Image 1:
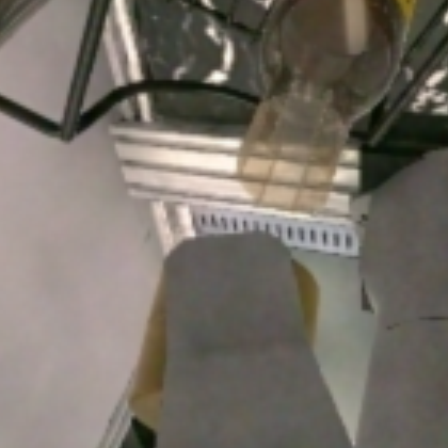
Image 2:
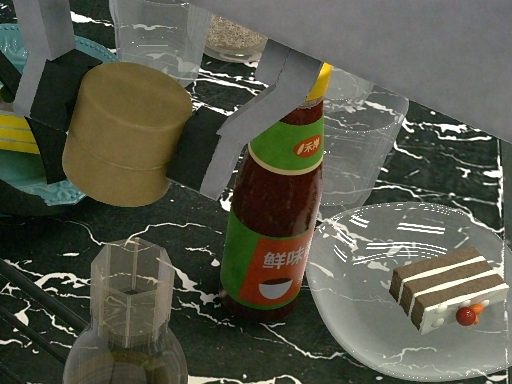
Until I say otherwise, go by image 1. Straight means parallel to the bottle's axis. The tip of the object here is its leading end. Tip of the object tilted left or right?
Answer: Left
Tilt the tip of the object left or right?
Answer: Right
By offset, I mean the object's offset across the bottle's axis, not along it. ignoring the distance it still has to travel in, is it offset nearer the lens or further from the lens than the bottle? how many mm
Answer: nearer the lens, 7 mm
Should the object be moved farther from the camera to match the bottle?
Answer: Yes
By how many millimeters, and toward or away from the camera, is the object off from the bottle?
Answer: 7 mm toward the camera.
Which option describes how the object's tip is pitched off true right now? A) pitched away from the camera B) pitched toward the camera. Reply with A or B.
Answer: B
